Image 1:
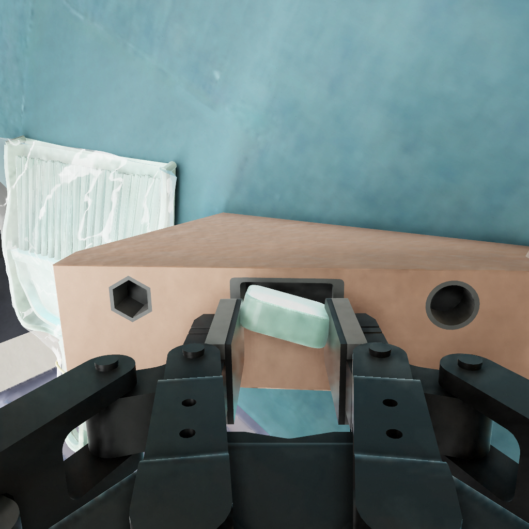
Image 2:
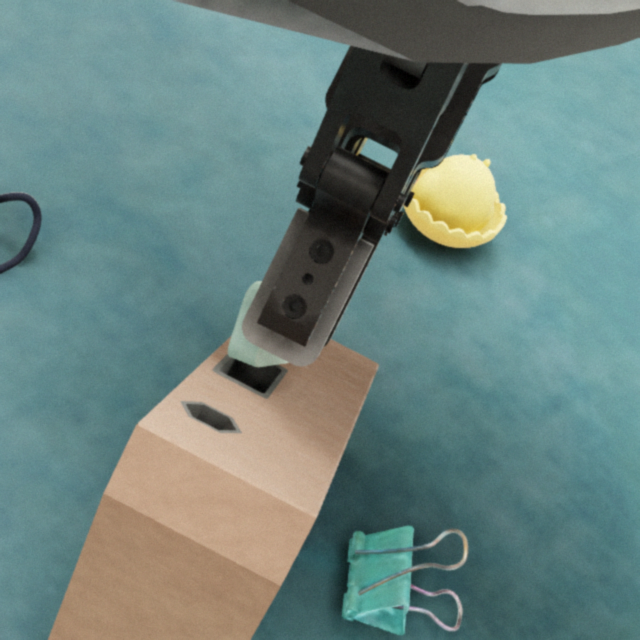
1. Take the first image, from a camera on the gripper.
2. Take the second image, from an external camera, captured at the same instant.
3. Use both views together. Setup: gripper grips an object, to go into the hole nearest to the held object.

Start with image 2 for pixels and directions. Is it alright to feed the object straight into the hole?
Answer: Not yet. Swing the object's back end 9.2 degrees right and 4.5 degrees toward the camera, pivoting on its leading end. Roll it 15.6 degrees counterclockwise, as seen from its back end. Then guide it straight in.
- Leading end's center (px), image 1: (285, 307)
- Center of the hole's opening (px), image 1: (286, 302)
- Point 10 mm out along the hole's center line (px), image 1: (284, 313)
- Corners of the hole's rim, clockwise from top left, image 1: (239, 281), (333, 283), (332, 322), (241, 320)
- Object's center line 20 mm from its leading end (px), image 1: (285, 321)
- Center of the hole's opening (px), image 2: (251, 370)
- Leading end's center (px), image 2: (259, 359)
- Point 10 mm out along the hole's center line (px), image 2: (267, 339)
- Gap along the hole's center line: 4 mm
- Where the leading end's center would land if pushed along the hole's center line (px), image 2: (253, 371)
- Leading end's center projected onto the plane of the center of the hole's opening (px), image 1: (286, 303)
